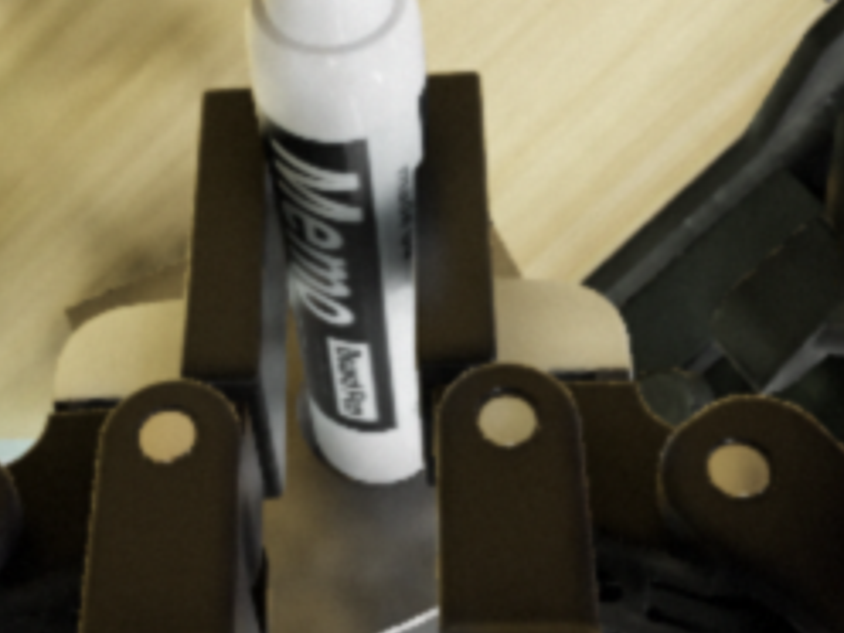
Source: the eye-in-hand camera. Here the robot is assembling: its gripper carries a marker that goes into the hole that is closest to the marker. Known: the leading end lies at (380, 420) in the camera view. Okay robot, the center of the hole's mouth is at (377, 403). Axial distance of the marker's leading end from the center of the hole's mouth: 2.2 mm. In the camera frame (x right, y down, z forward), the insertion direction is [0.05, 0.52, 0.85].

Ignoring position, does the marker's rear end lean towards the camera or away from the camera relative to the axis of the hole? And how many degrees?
5 degrees away
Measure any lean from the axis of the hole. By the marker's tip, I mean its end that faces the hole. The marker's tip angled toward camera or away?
toward
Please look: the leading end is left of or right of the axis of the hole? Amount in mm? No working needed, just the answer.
0.1 mm right
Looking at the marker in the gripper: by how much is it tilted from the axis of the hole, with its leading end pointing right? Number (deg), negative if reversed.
0
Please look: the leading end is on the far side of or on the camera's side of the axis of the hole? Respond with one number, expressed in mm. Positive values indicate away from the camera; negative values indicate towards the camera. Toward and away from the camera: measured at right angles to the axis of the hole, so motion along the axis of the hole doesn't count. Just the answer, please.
-3.2
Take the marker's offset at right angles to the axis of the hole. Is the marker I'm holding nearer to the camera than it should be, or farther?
It's nearer than it should be.
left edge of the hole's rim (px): (297, 412)
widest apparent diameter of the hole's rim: 162 px
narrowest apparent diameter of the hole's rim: 155 px
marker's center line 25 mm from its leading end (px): (370, 338)
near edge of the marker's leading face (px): (387, 484)
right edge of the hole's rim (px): (458, 395)
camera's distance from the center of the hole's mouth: 21.8 cm
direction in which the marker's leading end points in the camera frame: [0.06, 0.59, 0.80]
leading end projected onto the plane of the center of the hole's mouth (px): (381, 426)
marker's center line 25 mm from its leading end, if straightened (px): (373, 354)
